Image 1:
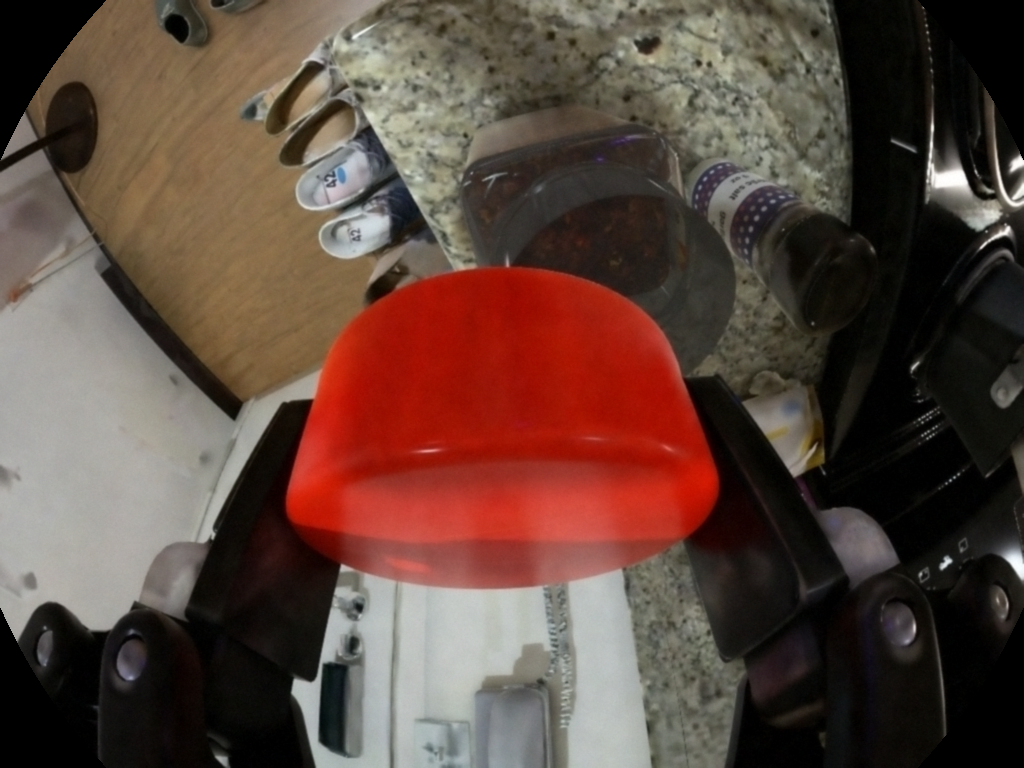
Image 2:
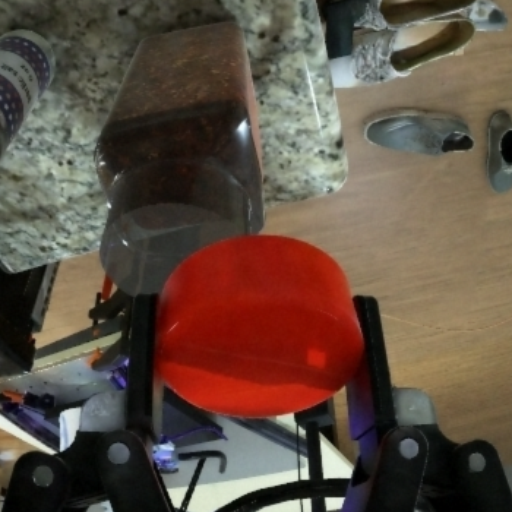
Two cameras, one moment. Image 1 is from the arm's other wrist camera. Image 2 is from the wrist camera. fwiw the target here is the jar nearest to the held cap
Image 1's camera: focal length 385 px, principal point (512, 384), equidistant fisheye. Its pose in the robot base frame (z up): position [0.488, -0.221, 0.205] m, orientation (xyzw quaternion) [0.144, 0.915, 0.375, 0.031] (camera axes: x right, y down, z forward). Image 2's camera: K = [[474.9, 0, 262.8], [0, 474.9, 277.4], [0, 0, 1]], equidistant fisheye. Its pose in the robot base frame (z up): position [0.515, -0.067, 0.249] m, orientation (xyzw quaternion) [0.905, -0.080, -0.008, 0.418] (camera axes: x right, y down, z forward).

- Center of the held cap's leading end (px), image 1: (500, 417)
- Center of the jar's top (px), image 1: (624, 319)
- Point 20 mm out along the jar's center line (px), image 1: (658, 391)
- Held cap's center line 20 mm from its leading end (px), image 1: (506, 540)
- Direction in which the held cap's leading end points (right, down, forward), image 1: [-0.05, -0.76, 0.65]
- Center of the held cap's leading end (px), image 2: (256, 306)
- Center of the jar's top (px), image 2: (175, 262)
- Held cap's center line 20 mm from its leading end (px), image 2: (260, 361)
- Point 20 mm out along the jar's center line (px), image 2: (170, 312)
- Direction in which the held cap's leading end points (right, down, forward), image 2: [-0.06, -0.69, 0.72]
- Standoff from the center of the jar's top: 19.8 mm
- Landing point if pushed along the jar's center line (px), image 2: (253, 257)
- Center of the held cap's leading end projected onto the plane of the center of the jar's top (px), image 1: (497, 340)

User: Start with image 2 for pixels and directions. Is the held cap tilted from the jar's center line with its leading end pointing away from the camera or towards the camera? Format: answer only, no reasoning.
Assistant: Away

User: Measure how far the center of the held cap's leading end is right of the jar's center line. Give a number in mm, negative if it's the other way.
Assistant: 25.1

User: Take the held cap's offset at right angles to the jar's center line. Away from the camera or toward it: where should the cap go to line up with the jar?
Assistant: Away from it

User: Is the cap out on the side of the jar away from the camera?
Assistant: No
